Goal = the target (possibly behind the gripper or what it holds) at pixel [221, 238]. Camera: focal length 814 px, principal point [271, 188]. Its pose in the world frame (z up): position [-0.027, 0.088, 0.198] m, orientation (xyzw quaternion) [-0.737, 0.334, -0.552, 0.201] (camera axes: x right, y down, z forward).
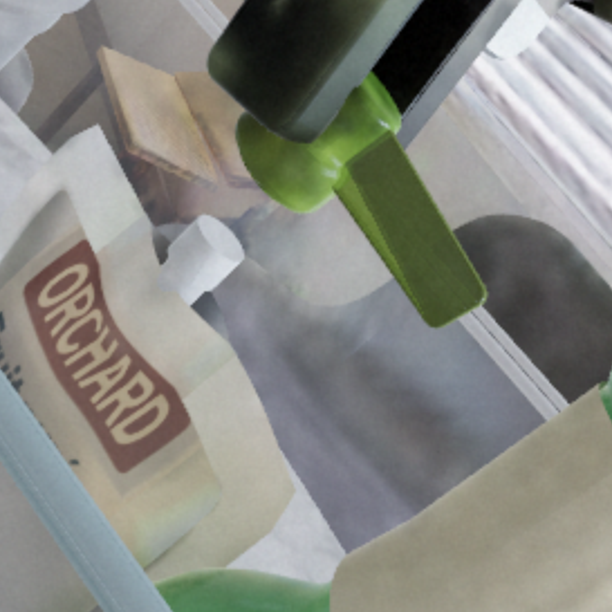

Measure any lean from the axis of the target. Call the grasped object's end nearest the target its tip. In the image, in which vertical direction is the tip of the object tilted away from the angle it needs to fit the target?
Up

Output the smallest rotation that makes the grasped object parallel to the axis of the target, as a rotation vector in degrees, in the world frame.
[-7, 6, 0]

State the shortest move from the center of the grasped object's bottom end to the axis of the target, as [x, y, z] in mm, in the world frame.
[2.9, -2.6, 0.0]

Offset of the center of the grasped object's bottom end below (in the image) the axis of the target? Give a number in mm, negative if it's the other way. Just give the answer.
-2

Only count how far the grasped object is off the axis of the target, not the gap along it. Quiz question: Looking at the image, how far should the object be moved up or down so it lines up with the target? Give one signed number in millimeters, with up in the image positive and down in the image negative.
-2 mm

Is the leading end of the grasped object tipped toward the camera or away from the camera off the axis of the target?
away

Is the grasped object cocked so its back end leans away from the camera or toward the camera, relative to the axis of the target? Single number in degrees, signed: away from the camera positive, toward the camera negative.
-5

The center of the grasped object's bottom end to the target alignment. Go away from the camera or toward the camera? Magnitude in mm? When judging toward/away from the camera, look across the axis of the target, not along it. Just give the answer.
3 mm away

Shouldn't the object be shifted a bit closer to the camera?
No
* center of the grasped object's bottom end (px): [267, 170]
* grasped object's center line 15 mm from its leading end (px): [345, 111]
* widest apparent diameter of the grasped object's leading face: 114 px
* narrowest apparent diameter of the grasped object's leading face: 44 px
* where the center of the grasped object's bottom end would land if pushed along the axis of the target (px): [205, 232]
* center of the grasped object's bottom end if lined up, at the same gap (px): [283, 177]
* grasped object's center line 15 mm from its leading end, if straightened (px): [338, 100]
